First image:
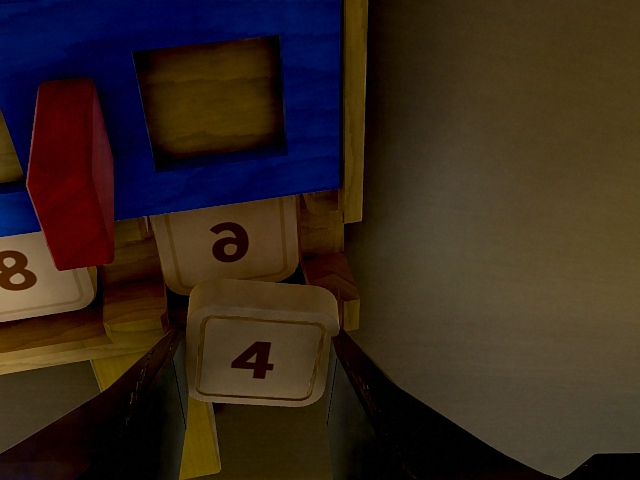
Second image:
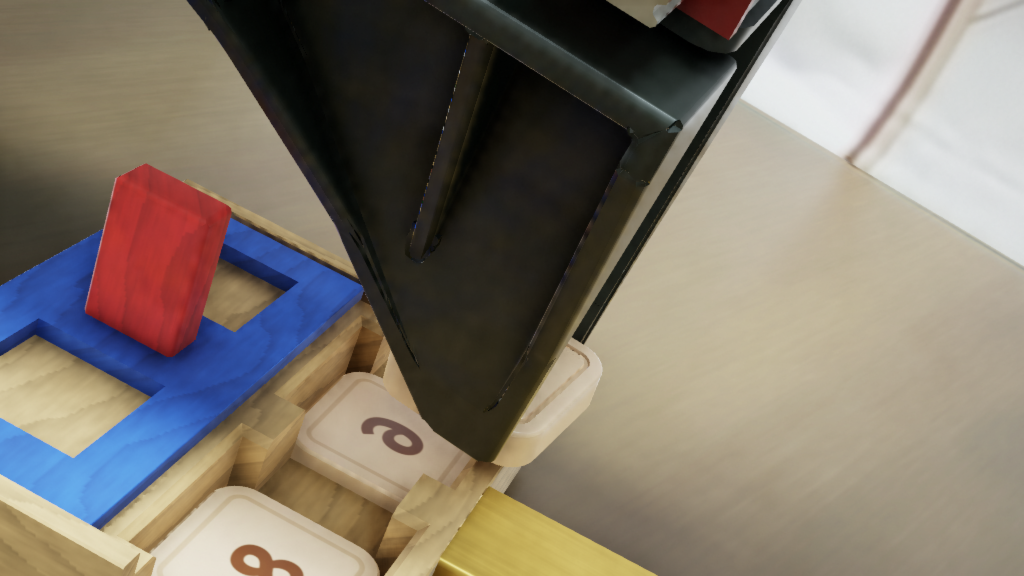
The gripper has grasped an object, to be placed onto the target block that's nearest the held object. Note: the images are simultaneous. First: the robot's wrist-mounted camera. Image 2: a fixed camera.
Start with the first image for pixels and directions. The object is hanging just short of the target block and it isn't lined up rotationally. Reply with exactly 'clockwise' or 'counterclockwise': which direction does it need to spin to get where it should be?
counterclockwise
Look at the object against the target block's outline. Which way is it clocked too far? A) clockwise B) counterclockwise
A
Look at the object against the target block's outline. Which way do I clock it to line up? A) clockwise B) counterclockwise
B
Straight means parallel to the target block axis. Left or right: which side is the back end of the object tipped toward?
Left
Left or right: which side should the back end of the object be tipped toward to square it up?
Right
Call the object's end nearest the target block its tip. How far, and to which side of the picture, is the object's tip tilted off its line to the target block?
9° to the right
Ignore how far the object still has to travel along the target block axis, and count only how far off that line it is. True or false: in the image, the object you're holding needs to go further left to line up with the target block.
True
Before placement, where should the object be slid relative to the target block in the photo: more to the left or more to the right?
It should be slid more to the left.
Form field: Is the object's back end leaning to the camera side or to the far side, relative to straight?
The back end leans 2° to the camera side.
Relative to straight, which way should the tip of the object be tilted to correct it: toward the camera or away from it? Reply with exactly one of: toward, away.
toward
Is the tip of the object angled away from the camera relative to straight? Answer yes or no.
yes
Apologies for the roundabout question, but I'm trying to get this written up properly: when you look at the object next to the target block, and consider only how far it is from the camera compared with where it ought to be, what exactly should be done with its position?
Move it closer to the camera
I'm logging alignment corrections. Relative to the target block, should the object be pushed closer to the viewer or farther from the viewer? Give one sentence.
It should be pushed closer to the viewer.
